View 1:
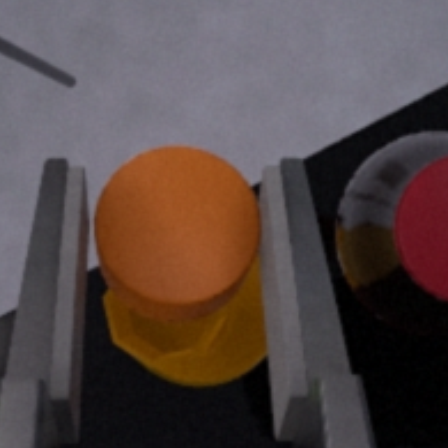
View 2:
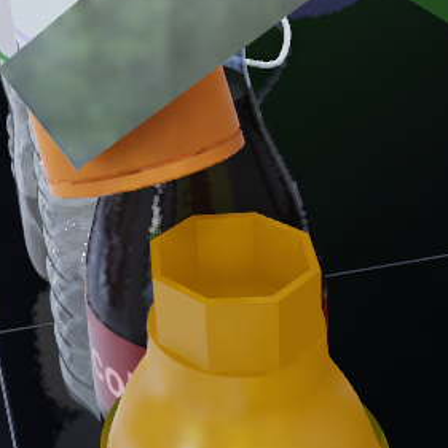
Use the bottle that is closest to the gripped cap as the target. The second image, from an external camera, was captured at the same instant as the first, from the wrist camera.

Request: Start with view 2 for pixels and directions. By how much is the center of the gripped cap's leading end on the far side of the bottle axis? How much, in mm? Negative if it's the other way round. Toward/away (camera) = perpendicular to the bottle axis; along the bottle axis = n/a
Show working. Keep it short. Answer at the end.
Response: View 2: leading end at [146, 169], bottle at [231, 255]
View 1: leading end at [174, 246], bottle at [159, 308]
Let g be the gap along the axis, d the offset away from view 2's camera, and s the offset to the right in view 2
s ≈ -12.5 mm
In view 2 it looks 14.0 mm out along the axis: 0.83 g + 0.56 d + 0.03 s = 14.0
In view 1 it looks -6.6 mm out along the axis: 0.26 g - 0.96 d + 0.09 s = -6.6
Solving: g = 11.4 mm, d = 8.8 mm
=> 8.8
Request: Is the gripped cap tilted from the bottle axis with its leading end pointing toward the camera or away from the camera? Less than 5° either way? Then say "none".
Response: toward
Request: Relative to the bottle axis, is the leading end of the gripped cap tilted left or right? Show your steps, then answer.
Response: Leading end at [146, 169]
10 mm back along its center line: [129, 111]
If it were straight, that would be at [142, 115]
The difference has a component of 12.8 px left
At about 6.25 px/mm, that's 12.8 / 6.25 = 2.0 mm
Its back end leans asin(2.0 / 10) = 12° that way, so its leading end points right
=> right
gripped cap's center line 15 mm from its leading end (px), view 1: [177, 226]
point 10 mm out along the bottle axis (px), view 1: [147, 312]
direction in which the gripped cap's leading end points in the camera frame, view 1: [-0.04, 0.30, 0.95]
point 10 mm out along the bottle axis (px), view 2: [229, 200]
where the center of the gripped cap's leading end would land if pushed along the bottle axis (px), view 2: [151, 227]
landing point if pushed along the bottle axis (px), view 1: [186, 246]
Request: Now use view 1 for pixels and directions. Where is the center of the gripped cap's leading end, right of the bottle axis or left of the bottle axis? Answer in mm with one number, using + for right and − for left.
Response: 6.2
